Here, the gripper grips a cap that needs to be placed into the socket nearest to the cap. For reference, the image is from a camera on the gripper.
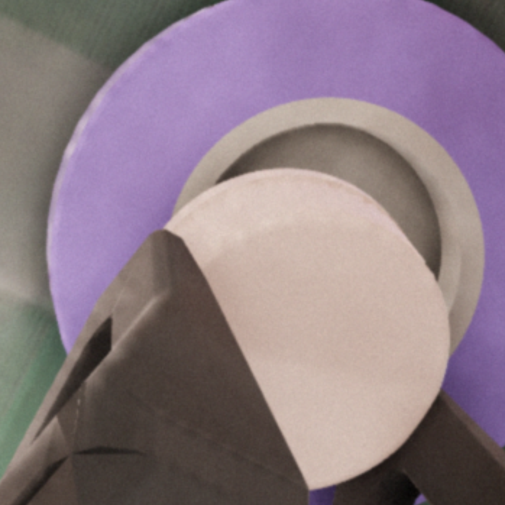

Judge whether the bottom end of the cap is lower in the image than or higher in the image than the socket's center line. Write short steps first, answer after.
Leading end at [276, 310], socket at [326, 263]
Gap along the axis ≈ 15.4 mm
Pushed straight in, it lands at [257, 294]
Its miss has a component of 29.4 px toward the bottom of the picture
Scale that way ≈ 7.11 px/mm
Offset = 29.4 / 7.11 = 4.1 mm
Answer: Lower
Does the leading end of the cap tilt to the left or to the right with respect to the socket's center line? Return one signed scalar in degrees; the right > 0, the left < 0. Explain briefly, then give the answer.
Leading end at [276, 310]
10 mm back along its center line: [293, 339]
If it were straight, that would be at [290, 322]
The difference has a component of 3.6 px to the right
At about 7.95 px/mm, that's 3.6 / 7.95 = 0.5 mm
Its tail end leans asin(0.5 / 10) = 3° that way, so its leading end points to the left
Answer: -3
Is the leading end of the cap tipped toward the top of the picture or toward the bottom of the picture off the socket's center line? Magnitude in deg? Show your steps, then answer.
Leading end at [276, 310]
10 mm back along its center line: [293, 339]
If it were straight, that would be at [290, 322]
The difference has a component of 17.5 px toward the bottom of the picture
At about 7.97 px/mm, that's 17.5 / 7.97 = 2.2 mm
Its tail end leans asin(2.2 / 10) = 13° that way, so its leading end points toward the top of the picture
Answer: 13° up
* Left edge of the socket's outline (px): [189, 265]
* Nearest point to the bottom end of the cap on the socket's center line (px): [351, 277]
